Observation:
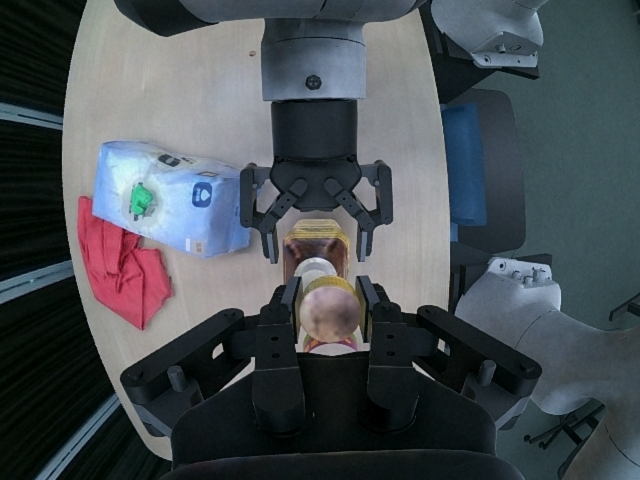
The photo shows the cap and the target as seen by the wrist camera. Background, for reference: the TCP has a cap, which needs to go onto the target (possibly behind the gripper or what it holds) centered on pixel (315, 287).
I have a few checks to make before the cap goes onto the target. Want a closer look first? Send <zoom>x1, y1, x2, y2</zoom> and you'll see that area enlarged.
<zoom>270, 250, 370, 350</zoom>
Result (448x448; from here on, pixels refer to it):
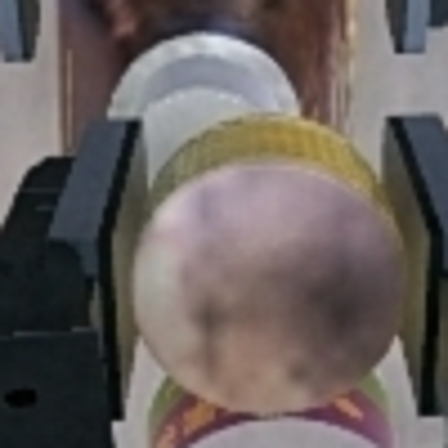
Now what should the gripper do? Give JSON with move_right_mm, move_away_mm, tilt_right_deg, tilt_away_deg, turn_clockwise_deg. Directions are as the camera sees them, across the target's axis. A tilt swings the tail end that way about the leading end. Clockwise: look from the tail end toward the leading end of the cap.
{"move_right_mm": -8.4, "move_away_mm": 0.2, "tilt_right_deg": 1, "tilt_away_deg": 6, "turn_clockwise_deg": 0}
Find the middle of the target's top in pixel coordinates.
x=202, y=170
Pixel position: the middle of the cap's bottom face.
x=266, y=235
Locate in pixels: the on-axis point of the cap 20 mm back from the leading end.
x=269, y=285
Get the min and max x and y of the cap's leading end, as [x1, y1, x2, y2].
[141, 113, 391, 350]
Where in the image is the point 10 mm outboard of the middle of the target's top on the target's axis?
x=202, y=193
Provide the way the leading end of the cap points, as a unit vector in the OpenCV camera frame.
[0.02, -0.06, 1.00]
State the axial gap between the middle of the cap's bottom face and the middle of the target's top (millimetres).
27.3 mm
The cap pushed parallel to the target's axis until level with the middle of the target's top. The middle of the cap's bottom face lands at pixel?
x=259, y=166
